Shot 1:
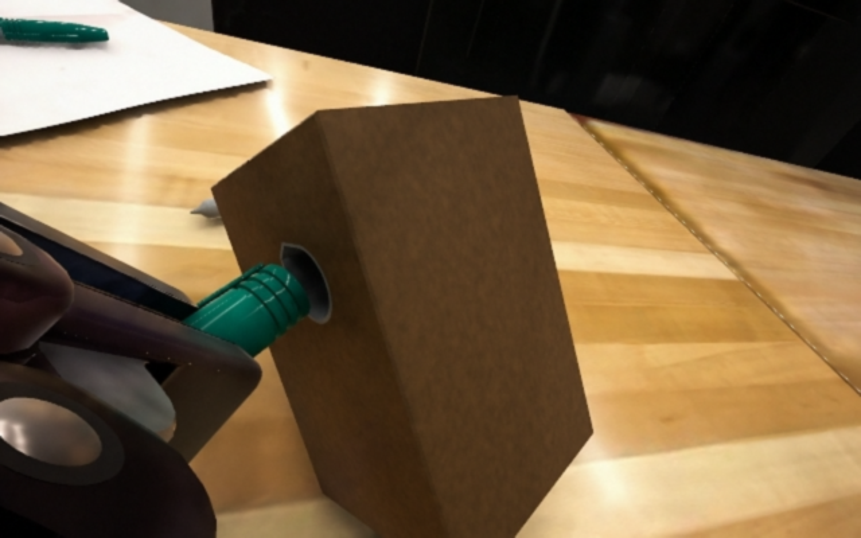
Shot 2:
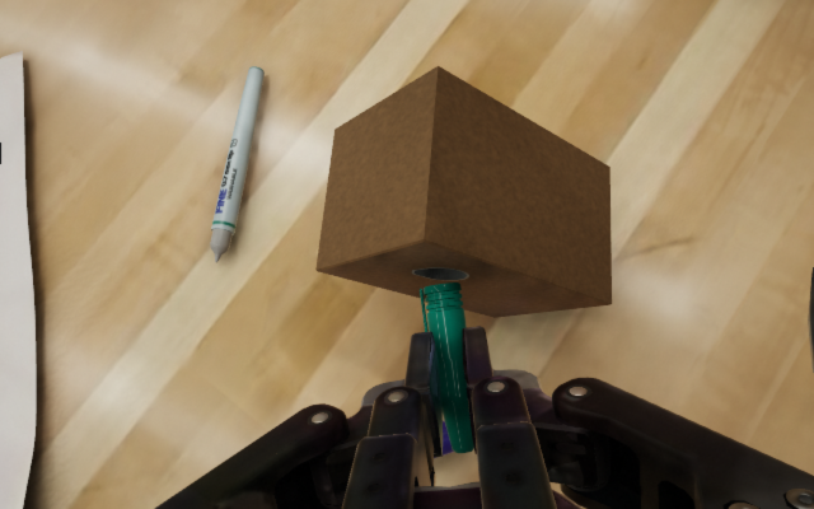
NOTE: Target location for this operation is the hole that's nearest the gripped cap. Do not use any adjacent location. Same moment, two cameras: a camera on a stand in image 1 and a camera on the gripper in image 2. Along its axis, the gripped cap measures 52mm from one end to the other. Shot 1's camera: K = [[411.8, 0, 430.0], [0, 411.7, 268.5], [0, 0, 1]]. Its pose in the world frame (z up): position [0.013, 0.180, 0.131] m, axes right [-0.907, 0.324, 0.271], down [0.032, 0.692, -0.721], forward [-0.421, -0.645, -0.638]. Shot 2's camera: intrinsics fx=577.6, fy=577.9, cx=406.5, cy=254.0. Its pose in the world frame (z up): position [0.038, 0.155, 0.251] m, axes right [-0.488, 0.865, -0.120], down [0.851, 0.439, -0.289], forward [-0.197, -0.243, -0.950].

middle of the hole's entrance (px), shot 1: (304, 280)
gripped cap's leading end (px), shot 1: (287, 286)
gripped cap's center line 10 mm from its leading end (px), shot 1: (242, 319)
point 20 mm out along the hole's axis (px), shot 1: (197, 321)
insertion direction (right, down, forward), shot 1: [0.69, -0.32, 0.65]
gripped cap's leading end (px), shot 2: (439, 285)
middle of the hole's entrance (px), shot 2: (440, 274)
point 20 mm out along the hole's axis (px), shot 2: (435, 335)
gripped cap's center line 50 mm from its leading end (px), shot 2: (462, 445)
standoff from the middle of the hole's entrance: 3.8 mm
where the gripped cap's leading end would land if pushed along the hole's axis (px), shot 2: (440, 274)
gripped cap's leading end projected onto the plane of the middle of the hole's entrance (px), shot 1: (304, 280)

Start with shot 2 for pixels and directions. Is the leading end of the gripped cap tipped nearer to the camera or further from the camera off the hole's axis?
nearer

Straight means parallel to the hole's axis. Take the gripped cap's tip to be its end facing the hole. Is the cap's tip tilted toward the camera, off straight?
Yes.

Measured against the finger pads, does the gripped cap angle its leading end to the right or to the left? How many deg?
left, 2°

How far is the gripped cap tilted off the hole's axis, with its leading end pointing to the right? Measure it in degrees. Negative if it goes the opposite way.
-12

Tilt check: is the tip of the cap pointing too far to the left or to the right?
left

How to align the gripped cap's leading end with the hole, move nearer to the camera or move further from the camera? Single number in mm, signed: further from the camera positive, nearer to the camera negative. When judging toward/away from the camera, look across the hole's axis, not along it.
0.3

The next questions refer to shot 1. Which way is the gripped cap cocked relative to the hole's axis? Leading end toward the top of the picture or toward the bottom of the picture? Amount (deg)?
up, 15°

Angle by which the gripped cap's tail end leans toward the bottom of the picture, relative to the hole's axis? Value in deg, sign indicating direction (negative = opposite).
15
